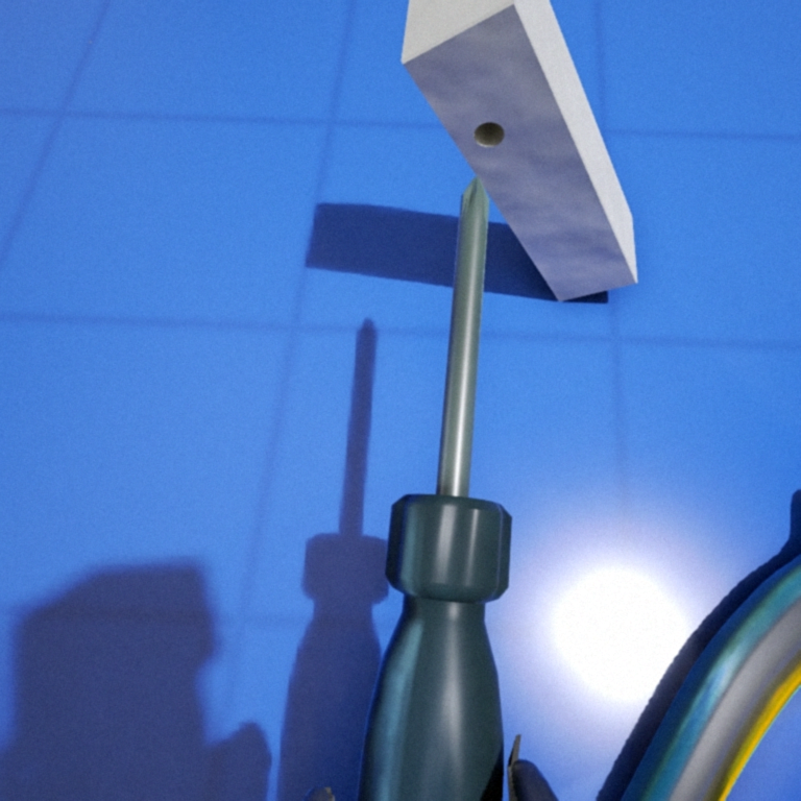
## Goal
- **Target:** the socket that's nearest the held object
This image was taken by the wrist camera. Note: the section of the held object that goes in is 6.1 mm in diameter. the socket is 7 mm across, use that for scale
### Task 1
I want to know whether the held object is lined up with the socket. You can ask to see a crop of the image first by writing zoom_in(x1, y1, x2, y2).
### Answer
zoom_in(360, 40, 600, 280)
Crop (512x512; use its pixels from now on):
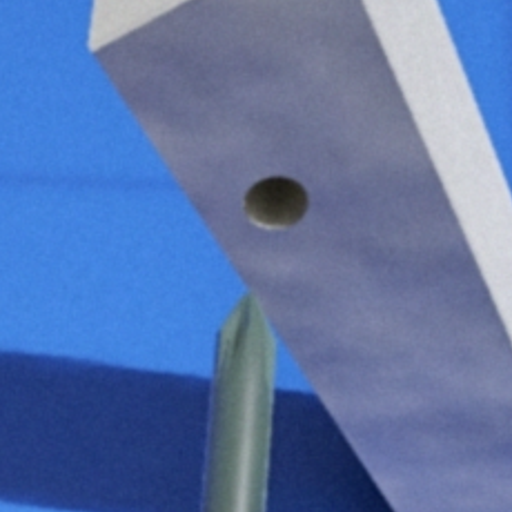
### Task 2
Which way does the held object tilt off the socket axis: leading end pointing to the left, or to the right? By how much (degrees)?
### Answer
1° right
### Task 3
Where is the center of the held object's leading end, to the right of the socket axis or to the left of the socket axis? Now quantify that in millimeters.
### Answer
2.3 mm left
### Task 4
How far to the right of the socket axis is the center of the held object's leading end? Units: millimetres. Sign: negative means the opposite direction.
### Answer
-2.3
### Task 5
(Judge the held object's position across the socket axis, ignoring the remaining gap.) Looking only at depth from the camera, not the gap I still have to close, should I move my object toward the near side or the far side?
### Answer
Toward the far side.
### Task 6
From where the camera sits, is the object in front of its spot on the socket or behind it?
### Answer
in front
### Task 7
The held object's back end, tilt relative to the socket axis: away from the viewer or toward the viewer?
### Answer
Away
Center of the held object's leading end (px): [249, 296]
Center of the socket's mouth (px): [276, 203]
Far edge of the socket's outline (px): [274, 229]
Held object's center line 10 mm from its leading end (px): [242, 383]
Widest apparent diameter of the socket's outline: 66 px
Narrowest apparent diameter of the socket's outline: 53 px
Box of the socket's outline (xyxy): [243, 176, 308, 229]
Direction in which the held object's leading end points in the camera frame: [0.10, -0.96, 0.26]
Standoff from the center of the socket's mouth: 15.9 mm
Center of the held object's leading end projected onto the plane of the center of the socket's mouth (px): [255, 181]
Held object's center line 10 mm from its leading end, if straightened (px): [245, 374]
